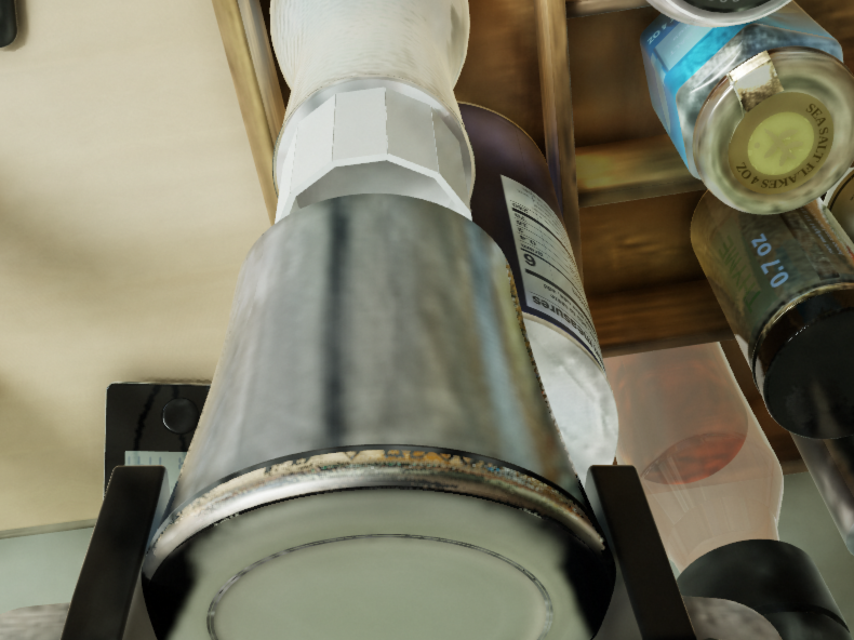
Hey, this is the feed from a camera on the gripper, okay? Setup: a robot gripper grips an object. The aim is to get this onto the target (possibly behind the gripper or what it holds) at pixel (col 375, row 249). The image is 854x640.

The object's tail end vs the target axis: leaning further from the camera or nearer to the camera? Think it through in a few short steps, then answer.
If it were straight, the object would be seen about 31° from end-on
It's seen about 45° from end-on
Its tail end leans 45 - 31 = 14° further from the camera, so its leading end points nearer to the camera
So: further
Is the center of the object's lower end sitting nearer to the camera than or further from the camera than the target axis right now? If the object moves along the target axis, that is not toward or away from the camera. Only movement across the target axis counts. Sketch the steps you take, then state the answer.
Leading end at [376, 302], target at [375, 249]
Gap along the axis ≈ 39.3 mm
Pushed straight on, it lands at [375, 199]
Its miss has a component of 49.6 px nearer to the camera
Scale that way ≈ 4.47 px/mm
Offset = 49.6 / 4.47 = 11.1 mm
So: nearer
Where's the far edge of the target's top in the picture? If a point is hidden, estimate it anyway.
[377, 334]
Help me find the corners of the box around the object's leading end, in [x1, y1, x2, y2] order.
[235, 192, 515, 391]
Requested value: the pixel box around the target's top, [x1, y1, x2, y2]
[273, 153, 476, 334]
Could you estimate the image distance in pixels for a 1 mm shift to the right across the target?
4.9
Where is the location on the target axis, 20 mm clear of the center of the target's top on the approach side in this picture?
[376, 299]
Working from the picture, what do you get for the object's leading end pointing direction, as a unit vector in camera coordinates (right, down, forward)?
[-0.06, -0.79, 0.61]
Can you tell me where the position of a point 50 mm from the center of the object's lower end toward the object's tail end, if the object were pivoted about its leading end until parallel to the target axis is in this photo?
[379, 496]
